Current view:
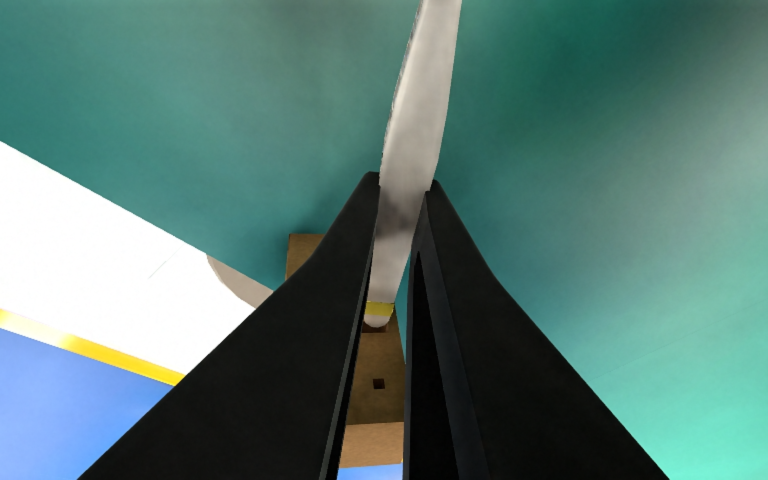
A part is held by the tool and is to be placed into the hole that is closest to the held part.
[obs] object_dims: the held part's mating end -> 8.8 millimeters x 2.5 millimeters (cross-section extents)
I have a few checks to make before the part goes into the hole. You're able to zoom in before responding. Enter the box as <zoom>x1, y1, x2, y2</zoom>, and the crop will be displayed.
<zoom>300, 210, 440, 350</zoom>
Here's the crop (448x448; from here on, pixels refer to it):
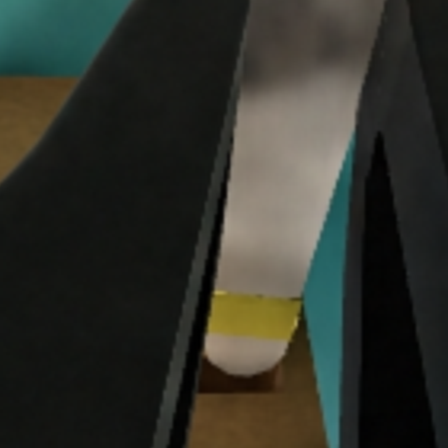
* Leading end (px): (240, 365)
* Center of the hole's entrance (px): (231, 374)
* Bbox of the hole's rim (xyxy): [177, 355, 286, 394]
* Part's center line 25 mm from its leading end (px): (260, 254)
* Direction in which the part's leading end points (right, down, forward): [-0.09, 0.56, 0.82]
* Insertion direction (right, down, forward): [-0.12, 0.76, 0.64]
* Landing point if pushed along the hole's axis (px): (239, 374)
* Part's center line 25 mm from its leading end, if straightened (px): (270, 196)
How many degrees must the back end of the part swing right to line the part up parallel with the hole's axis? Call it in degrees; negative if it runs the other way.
0.0
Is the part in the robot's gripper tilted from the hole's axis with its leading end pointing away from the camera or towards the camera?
Away
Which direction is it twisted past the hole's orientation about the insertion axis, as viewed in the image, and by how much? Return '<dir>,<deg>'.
clockwise,8.7
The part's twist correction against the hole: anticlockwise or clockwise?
The twist correction is anticlockwise.
